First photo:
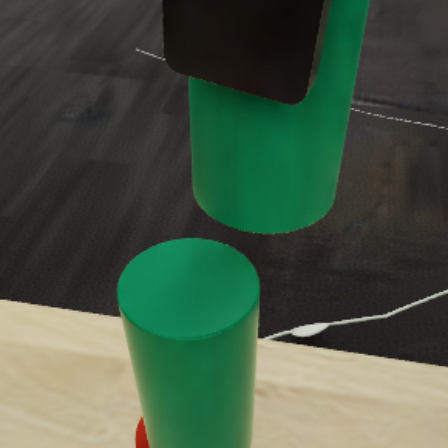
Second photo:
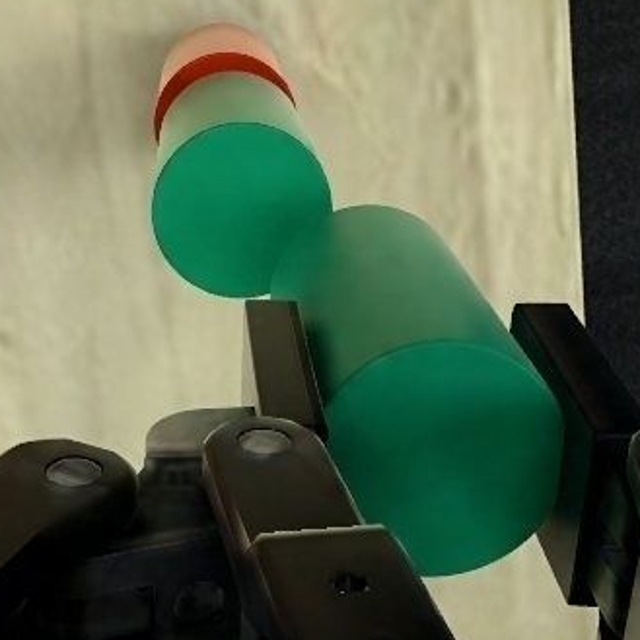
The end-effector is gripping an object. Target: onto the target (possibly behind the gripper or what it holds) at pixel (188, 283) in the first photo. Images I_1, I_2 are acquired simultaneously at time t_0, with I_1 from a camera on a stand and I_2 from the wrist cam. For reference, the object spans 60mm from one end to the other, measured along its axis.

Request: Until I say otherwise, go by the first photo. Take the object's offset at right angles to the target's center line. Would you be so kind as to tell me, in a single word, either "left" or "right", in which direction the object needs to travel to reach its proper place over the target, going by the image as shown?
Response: left

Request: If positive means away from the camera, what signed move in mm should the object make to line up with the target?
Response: -14 mm
